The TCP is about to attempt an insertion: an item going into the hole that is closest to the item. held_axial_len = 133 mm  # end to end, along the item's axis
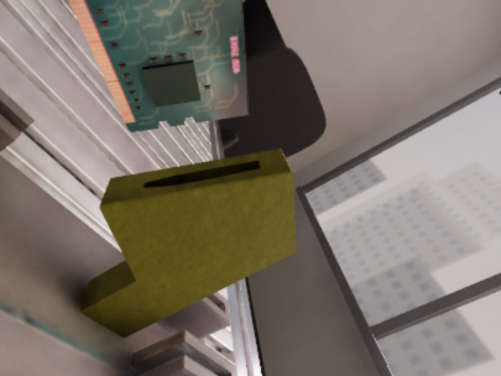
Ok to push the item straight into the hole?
Not yet. Tilt the item's back end 19° further from the camera, pivoting on its leading end. Then slide it straight in.
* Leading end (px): (189, 122)
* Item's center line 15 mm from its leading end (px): (175, 66)
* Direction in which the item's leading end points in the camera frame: [0.05, 0.51, 0.86]
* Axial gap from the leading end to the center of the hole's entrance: 15.1 mm
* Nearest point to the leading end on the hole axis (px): (189, 123)
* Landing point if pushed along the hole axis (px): (201, 174)
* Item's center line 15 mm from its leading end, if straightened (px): (173, 57)
